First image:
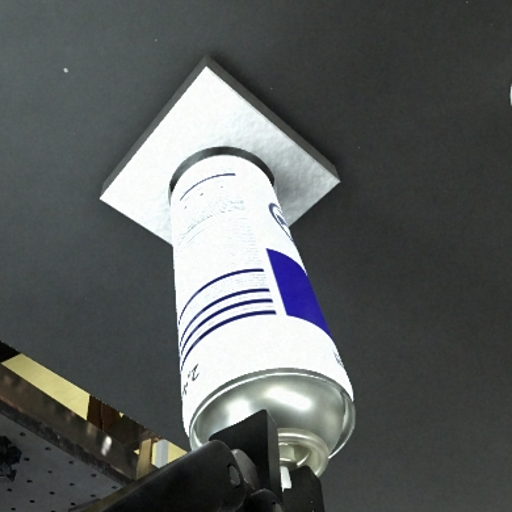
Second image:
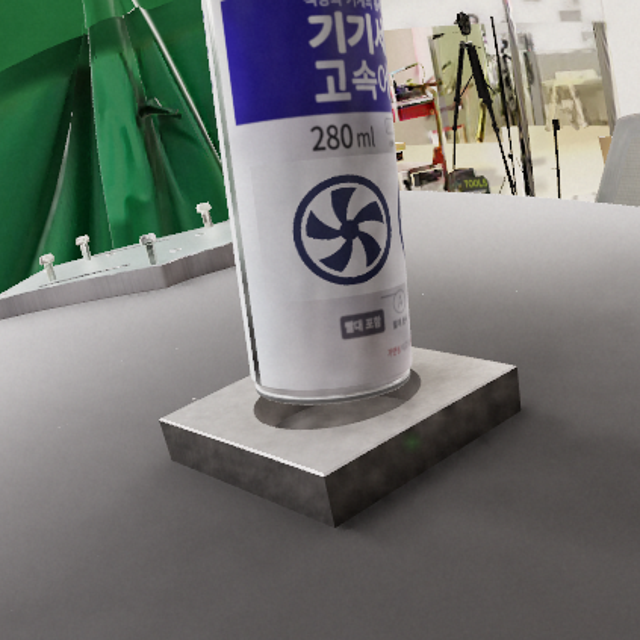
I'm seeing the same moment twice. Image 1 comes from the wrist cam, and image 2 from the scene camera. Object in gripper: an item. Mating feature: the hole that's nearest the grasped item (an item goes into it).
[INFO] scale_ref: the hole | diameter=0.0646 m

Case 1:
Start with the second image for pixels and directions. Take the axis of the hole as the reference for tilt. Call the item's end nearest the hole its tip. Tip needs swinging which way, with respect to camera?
Away from the camera.

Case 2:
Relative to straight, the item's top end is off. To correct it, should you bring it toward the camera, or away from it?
toward

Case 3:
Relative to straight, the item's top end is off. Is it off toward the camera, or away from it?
away

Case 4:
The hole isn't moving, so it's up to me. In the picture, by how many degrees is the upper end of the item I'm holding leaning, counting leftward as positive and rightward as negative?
-5.4°

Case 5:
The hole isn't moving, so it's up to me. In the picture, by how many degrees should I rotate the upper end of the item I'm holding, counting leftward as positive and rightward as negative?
5.4°

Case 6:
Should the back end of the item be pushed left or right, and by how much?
Left, 5.4°
